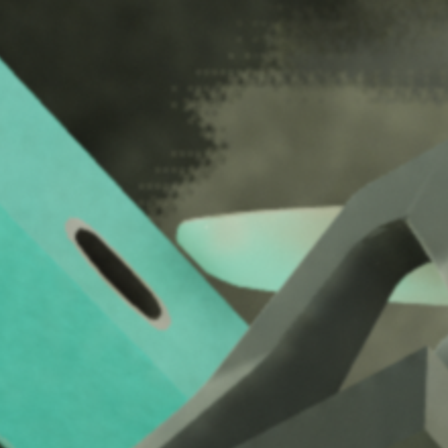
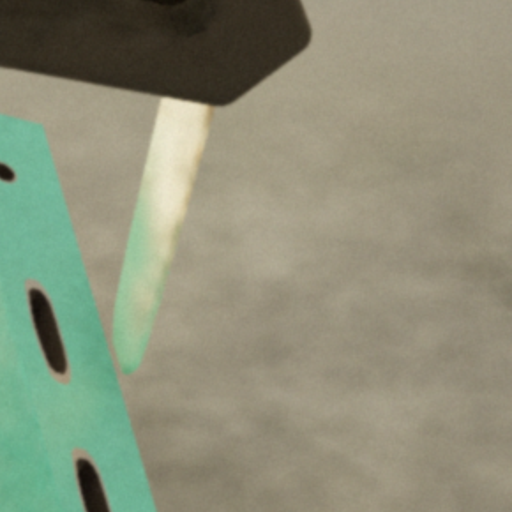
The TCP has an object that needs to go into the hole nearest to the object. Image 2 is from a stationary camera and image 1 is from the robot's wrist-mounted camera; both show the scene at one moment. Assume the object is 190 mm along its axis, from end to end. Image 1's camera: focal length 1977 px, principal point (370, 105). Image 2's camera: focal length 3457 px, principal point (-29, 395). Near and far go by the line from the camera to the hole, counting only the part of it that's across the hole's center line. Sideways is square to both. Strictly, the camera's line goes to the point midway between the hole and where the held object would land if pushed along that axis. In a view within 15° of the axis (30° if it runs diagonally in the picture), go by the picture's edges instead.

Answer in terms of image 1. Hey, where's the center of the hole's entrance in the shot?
(118, 274)
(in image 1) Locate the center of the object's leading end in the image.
(192, 255)
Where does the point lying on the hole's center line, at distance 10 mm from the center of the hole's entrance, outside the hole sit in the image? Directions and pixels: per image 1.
(173, 260)
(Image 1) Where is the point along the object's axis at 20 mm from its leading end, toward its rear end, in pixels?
(279, 253)
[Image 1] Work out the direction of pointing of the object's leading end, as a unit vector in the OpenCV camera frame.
[-0.58, 0.07, 0.81]
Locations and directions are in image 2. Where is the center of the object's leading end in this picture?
(120, 360)
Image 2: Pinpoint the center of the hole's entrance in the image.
(47, 330)
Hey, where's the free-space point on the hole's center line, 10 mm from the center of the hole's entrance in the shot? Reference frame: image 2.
(82, 278)
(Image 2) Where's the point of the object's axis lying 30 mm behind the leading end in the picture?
(169, 183)
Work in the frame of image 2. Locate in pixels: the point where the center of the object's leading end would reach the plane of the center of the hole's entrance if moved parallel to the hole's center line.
(109, 374)
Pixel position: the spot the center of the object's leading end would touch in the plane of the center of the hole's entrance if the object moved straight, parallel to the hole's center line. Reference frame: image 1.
(177, 259)
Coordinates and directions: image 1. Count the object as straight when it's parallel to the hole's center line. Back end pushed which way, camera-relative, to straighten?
Away from the camera.
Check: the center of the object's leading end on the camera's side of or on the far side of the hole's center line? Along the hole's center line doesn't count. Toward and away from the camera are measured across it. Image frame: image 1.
far side
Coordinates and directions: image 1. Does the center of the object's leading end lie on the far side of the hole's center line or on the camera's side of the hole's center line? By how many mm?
far side, 10 mm
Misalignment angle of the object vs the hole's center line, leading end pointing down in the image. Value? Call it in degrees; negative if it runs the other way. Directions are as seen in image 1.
-7
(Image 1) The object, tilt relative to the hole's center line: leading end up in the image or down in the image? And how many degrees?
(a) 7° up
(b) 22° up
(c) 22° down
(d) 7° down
a
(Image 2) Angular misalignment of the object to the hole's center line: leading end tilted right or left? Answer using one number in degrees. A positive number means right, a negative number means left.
15
